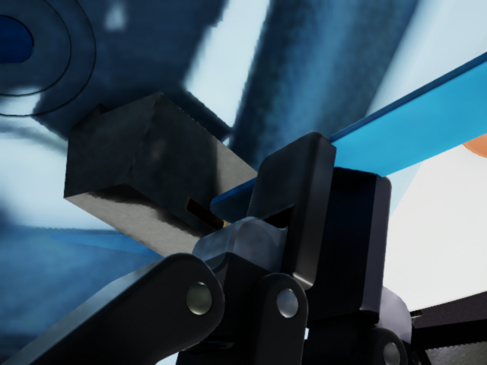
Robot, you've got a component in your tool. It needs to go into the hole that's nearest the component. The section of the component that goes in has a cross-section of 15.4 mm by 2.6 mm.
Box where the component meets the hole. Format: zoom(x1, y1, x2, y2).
zoom(140, 120, 310, 290)
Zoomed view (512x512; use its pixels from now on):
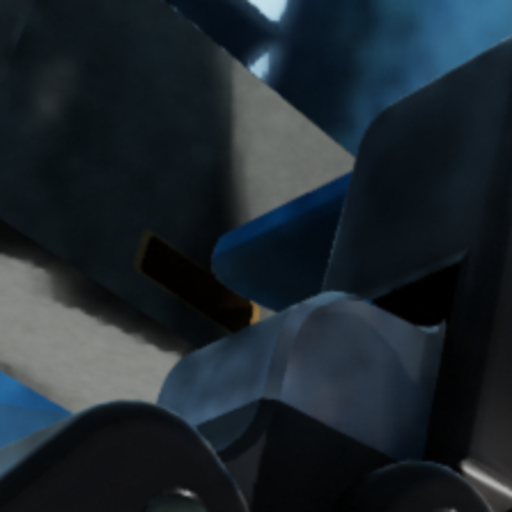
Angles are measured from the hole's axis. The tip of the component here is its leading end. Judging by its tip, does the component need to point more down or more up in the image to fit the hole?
up
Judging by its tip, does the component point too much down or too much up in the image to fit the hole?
down
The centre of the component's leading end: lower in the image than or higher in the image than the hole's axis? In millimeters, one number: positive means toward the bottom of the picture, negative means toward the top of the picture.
1.1
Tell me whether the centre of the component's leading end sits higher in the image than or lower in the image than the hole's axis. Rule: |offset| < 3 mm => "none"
none
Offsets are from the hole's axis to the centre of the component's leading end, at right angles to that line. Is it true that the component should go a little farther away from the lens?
Yes
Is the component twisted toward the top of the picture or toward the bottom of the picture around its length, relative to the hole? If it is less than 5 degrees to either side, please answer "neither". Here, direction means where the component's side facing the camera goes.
neither
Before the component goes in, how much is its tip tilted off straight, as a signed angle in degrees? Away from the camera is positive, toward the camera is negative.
+11°
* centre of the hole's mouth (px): (199, 288)
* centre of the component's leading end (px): (251, 290)
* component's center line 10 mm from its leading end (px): (307, 264)
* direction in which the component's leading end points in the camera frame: [-0.57, 0.31, 0.76]
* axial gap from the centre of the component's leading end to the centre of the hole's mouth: 12.9 mm
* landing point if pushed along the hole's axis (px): (165, 303)
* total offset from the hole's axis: 5.5 mm
